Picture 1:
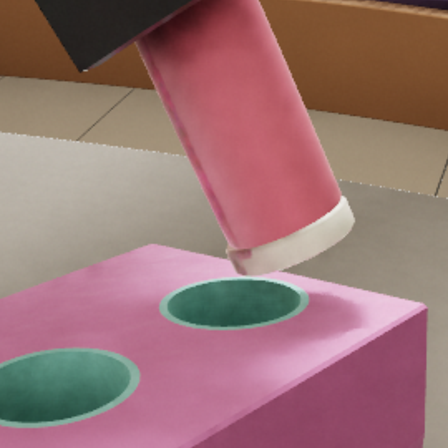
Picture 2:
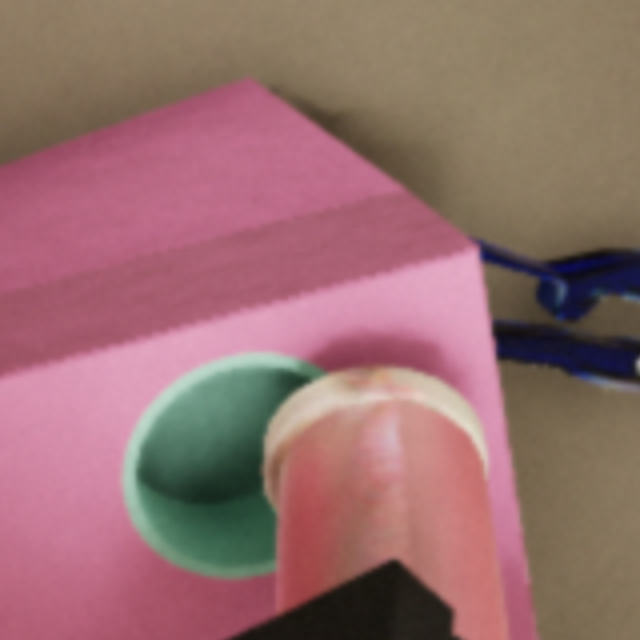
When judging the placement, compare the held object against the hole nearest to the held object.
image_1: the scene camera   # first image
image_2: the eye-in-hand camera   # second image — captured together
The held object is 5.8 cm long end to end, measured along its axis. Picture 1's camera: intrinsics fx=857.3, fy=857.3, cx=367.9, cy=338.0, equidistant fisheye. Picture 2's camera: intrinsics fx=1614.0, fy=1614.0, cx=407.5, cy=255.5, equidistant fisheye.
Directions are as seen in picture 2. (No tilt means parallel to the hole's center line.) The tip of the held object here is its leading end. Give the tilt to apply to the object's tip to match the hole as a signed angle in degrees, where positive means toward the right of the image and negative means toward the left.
-14.9°
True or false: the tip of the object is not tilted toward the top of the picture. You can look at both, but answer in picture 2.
False
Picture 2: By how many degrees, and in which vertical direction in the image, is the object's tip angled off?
15.1° up
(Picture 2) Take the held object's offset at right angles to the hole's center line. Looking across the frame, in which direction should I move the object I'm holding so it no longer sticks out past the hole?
To the left.
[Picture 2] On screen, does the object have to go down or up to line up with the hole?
Down
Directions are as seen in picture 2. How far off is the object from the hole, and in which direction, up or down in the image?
5.3 mm up
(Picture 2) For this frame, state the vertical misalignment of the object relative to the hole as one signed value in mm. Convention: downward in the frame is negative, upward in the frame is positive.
+5.3 mm
